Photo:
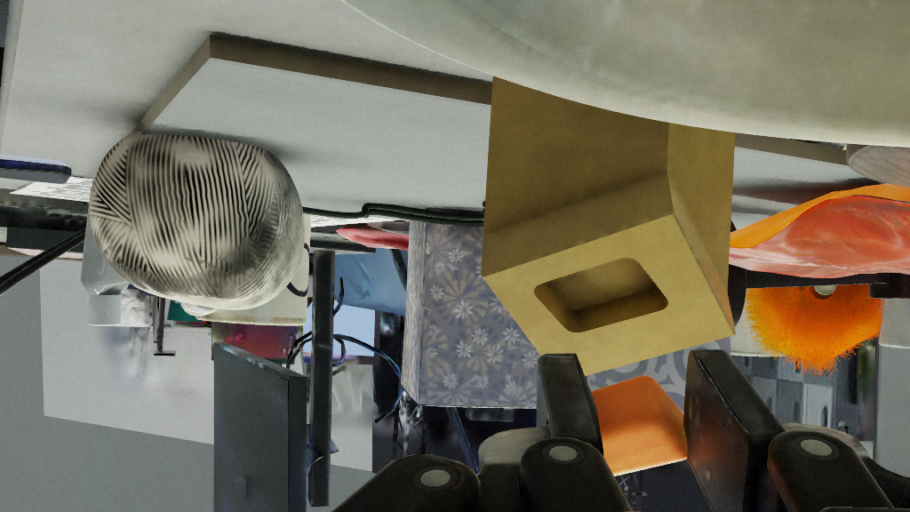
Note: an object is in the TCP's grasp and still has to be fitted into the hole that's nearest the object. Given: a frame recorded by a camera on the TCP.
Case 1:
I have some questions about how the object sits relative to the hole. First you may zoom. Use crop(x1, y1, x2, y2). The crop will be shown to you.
crop(500, 172, 840, 512)
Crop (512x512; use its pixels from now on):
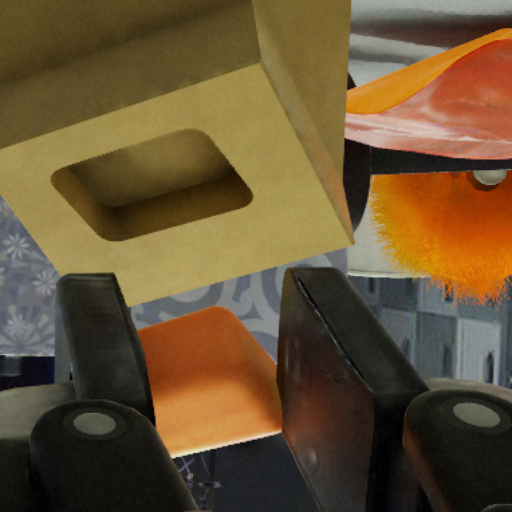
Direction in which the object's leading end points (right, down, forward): [0.06, -0.67, 0.74]
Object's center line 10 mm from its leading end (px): (186, 411)

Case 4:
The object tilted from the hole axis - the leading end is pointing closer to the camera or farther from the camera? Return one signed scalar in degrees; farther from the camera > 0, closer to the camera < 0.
3
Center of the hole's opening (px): (151, 188)
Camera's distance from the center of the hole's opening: 20.7 cm

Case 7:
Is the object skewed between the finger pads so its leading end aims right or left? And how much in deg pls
4° right

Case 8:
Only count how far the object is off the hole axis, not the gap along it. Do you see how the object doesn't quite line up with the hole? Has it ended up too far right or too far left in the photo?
It's ended up too far right.
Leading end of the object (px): (180, 350)
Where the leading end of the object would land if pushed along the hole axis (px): (166, 187)
